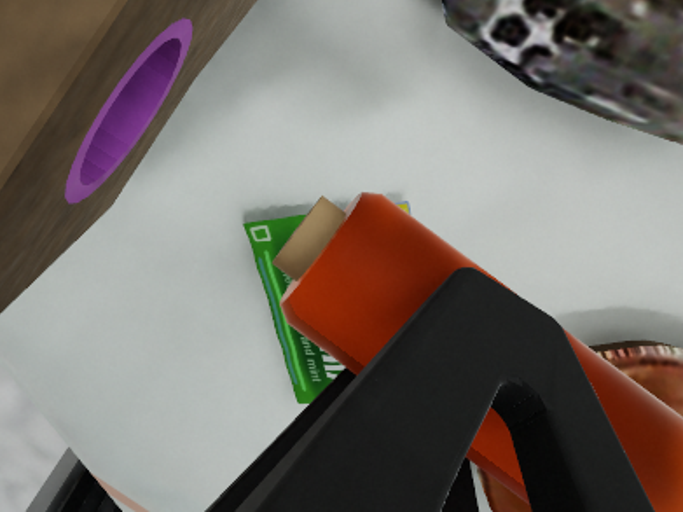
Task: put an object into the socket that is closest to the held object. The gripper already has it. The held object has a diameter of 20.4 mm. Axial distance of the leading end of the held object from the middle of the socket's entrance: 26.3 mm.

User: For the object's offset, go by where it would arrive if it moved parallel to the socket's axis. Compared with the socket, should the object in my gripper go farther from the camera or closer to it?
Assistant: It should go farther from the camera.
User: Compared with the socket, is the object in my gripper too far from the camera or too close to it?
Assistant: It's too close to the camera.
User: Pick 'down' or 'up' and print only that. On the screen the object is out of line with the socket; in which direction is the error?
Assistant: down
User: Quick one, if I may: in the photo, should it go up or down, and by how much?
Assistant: Up, 1.4 mm
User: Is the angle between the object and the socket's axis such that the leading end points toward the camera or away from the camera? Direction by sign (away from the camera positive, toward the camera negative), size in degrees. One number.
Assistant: 5
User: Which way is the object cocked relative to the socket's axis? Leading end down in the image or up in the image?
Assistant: up
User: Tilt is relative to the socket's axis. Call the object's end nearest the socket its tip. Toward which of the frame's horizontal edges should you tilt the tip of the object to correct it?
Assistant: Toward the bottom edge
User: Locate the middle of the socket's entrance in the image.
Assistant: (133,112)
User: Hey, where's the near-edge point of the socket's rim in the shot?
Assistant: (114,99)
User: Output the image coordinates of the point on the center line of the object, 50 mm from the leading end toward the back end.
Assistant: (609,462)
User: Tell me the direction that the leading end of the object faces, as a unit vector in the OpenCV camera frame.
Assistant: [-0.80, -0.60, 0.02]
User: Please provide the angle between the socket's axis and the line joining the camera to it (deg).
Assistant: 78 degrees
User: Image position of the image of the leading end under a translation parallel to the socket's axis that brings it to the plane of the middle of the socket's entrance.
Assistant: (123,119)
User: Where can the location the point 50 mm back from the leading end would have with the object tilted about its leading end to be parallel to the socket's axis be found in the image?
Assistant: (607,425)
